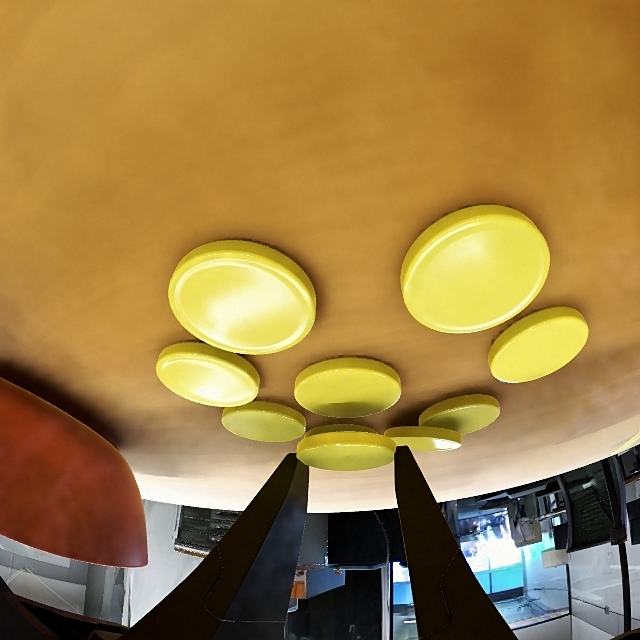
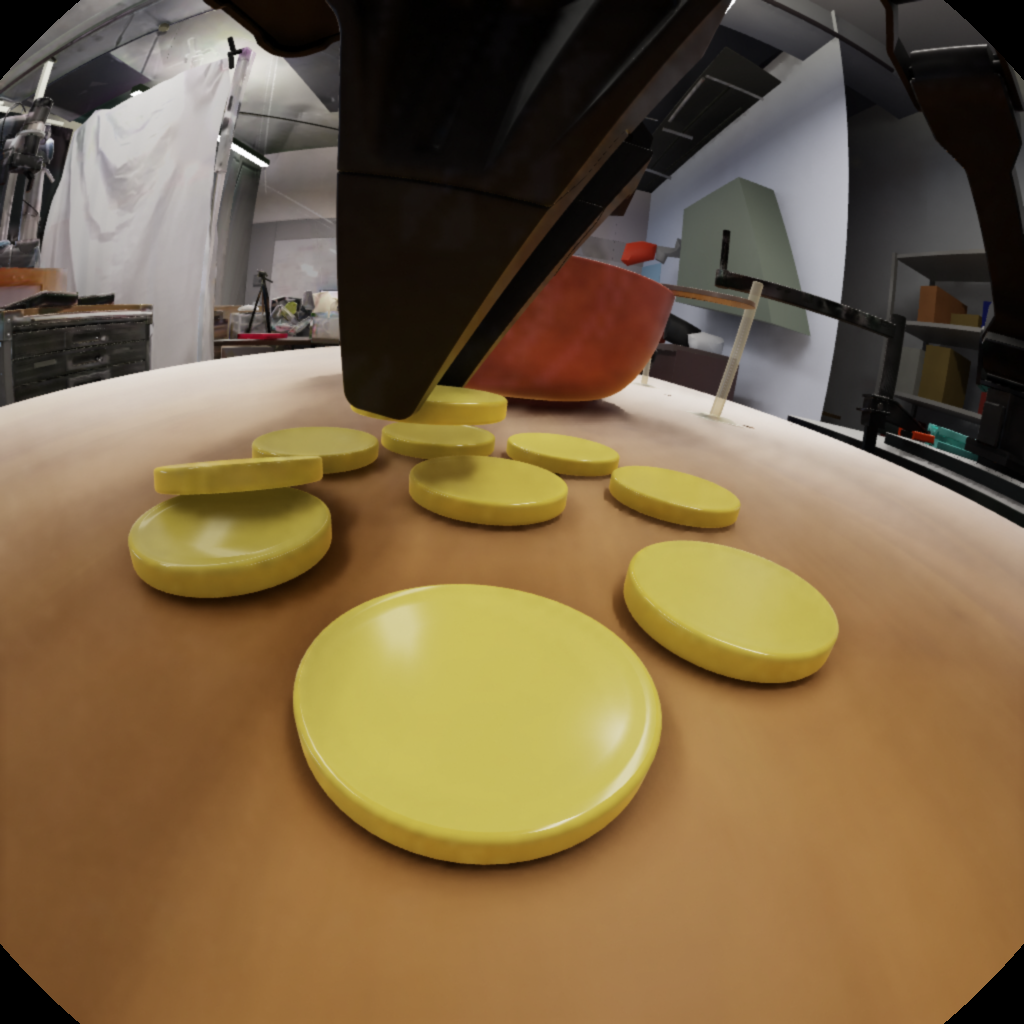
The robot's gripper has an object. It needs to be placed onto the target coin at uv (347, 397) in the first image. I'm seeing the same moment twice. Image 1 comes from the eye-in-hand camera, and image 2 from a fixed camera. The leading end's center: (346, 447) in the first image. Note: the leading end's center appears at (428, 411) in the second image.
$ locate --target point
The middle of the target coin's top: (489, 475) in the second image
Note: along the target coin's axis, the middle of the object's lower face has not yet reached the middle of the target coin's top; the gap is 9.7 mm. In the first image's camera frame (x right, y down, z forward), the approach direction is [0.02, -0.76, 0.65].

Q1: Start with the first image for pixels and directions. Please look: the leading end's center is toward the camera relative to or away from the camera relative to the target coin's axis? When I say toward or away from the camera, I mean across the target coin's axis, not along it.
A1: away
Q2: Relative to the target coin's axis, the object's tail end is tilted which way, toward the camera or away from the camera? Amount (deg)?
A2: 0°
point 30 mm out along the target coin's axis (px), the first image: (349, 511)
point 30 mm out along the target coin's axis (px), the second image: (509, 305)
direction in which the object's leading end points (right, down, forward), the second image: [-0.12, 0.93, 0.34]
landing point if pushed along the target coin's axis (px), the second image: (424, 462)
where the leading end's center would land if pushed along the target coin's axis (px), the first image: (346, 417)
